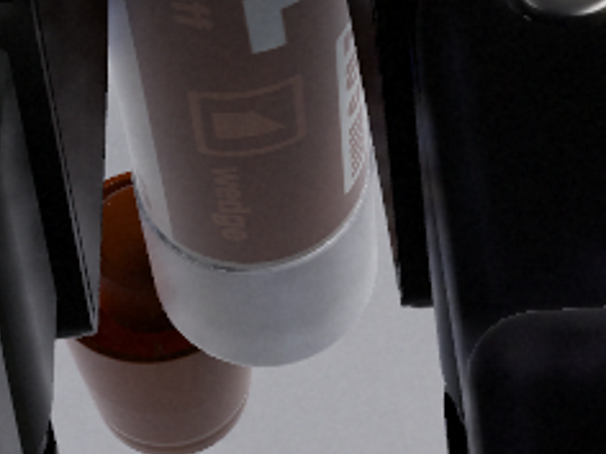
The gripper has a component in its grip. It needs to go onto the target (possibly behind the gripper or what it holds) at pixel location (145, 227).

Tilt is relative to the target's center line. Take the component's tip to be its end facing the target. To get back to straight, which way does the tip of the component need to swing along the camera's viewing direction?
Toward the camera
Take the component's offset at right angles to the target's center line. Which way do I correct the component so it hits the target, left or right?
left
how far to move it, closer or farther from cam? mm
farther, 7 mm
